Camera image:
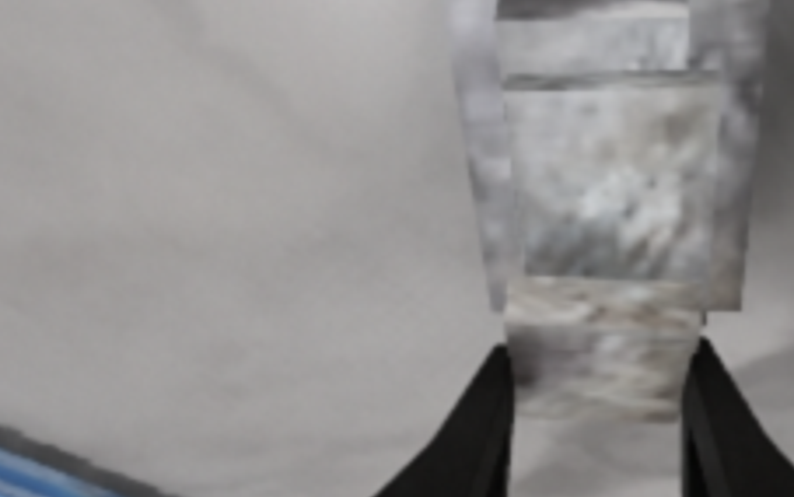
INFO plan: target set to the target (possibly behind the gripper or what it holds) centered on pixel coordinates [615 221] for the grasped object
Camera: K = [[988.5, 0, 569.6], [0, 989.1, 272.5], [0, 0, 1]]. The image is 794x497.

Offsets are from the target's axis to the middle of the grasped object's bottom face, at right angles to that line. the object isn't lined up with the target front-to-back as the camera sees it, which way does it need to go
forward, toward the camera
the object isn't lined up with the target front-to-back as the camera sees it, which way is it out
back, away from the camera
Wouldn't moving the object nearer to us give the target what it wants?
Yes
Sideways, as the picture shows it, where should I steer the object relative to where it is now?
Further right
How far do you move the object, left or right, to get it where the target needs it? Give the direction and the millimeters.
2 mm right
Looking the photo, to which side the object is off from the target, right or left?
Left
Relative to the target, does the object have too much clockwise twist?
Yes.
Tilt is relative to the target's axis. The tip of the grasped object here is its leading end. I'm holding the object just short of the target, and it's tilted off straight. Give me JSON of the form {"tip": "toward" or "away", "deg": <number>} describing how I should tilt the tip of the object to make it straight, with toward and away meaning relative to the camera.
{"tip": "away", "deg": 15}
